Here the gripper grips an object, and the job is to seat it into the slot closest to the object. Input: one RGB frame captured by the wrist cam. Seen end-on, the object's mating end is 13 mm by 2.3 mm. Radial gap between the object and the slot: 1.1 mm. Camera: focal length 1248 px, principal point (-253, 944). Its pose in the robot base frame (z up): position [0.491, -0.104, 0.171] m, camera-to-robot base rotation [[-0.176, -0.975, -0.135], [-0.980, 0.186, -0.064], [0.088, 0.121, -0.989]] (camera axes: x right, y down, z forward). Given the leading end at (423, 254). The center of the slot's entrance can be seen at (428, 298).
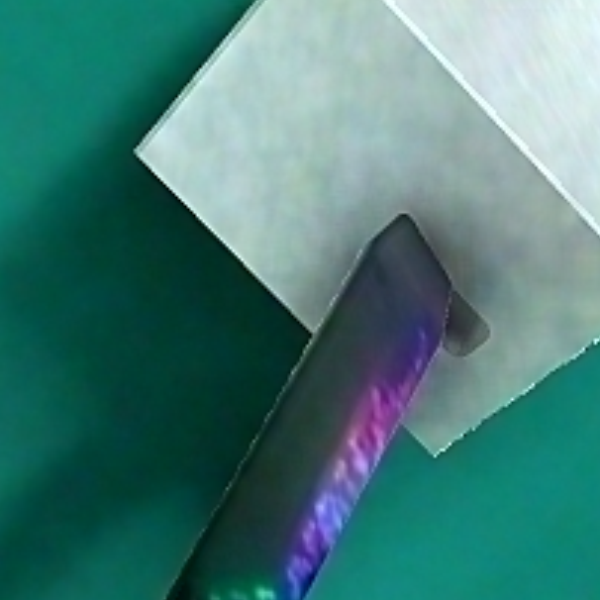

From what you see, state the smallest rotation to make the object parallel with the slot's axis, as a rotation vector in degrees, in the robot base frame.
[2, 3, -1]
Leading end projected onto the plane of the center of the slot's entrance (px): (426, 250)
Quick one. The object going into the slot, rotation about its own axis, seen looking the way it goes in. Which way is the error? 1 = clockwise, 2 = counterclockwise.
1
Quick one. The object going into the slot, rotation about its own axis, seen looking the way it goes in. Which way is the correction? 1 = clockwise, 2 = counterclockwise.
2
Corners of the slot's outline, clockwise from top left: (362, 263), (398, 230), (496, 333), (457, 362)
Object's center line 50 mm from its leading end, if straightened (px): (281, 523)
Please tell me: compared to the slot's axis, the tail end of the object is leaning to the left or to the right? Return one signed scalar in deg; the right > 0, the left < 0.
0
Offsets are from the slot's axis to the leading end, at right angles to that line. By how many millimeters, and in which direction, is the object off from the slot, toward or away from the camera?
4.3 mm toward the camera
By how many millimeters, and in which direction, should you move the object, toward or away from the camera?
4.3 mm away from the camera
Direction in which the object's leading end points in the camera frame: [0.51, -0.75, 0.42]
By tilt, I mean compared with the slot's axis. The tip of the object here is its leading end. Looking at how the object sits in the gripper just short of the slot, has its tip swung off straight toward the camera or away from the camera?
Its tip has swung 4° toward the camera.
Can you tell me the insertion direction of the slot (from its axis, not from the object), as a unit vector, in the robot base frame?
[0.55, -0.66, -0.52]
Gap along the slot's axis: 1.1 mm
